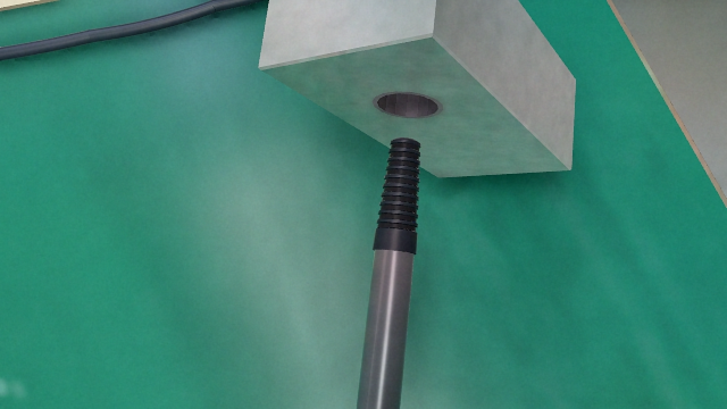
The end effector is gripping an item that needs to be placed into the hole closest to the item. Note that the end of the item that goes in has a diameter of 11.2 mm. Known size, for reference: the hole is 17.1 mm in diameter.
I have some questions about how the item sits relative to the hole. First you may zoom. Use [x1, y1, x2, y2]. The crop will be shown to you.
[300, 40, 530, 270]
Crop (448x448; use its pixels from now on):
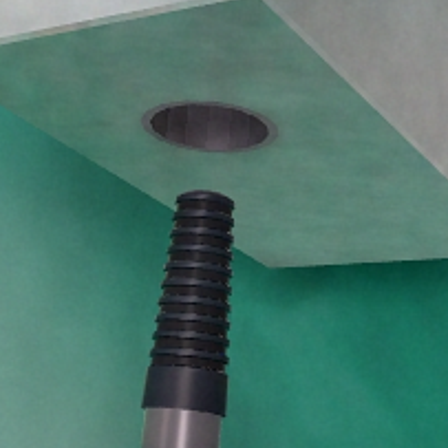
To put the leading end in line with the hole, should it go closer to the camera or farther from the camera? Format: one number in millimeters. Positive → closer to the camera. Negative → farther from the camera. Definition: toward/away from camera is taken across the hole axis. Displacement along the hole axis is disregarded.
-2.0
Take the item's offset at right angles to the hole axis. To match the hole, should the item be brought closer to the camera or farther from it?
Farther
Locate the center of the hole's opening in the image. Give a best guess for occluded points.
(209, 128)
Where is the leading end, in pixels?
(205, 195)
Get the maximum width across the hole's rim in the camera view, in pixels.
117
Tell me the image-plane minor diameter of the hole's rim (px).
44
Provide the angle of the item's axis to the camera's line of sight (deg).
76
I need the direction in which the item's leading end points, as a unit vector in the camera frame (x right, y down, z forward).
[0.11, -0.98, 0.14]
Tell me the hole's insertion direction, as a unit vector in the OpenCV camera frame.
[0.12, -0.97, 0.22]
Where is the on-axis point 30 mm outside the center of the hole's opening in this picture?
(187, 328)
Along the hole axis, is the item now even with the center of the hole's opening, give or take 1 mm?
no
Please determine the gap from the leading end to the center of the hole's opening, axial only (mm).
10.9
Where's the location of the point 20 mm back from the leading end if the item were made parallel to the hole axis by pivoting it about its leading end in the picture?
(191, 332)
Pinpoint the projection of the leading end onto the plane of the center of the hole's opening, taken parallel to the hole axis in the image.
(213, 123)
